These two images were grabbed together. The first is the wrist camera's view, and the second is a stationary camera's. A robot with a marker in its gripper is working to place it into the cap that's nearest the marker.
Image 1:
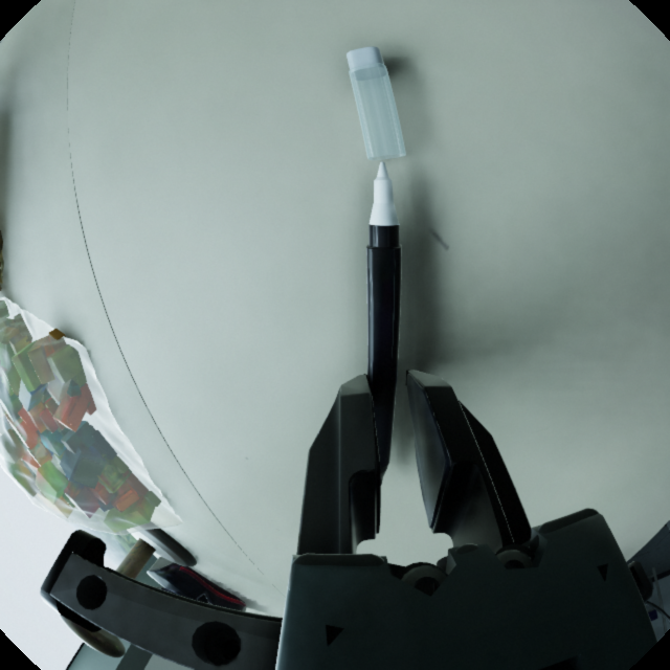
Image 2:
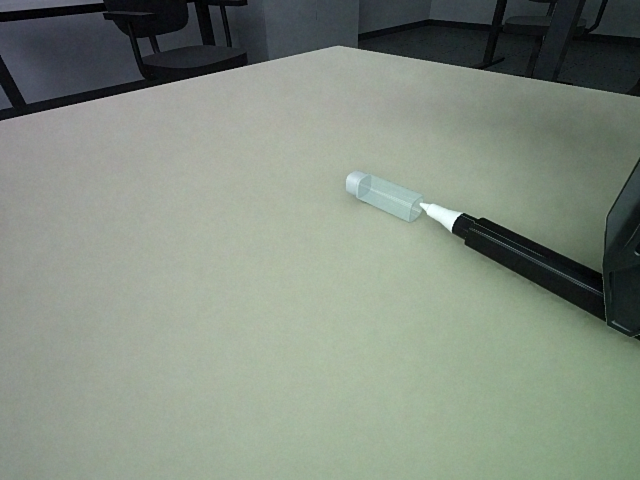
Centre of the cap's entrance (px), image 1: (387, 156)
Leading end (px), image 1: (382, 161)
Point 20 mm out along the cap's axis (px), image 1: (399, 225)
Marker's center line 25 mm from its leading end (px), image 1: (384, 251)
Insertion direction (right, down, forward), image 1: [-0.19, -0.89, -0.41]
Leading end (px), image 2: (419, 203)
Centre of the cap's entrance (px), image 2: (416, 208)
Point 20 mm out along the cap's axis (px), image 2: (464, 229)
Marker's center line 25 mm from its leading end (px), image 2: (478, 233)
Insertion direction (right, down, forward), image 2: [-0.72, -0.42, 0.55]
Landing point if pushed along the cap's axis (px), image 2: (416, 202)
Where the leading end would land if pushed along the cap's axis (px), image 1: (381, 156)

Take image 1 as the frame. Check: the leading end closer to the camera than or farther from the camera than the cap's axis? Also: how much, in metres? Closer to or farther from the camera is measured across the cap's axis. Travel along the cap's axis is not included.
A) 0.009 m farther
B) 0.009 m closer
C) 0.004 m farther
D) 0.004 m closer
D

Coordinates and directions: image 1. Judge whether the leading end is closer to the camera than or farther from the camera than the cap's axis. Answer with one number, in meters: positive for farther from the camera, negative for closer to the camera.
-0.004

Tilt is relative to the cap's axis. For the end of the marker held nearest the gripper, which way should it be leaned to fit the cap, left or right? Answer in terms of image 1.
right

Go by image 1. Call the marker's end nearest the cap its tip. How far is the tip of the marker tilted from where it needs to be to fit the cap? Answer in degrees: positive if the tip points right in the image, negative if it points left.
+8.1°

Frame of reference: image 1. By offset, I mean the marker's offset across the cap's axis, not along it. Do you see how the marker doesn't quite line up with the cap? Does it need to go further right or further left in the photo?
It needs to go further right.

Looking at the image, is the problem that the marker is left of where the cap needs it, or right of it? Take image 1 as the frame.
It's left of it.
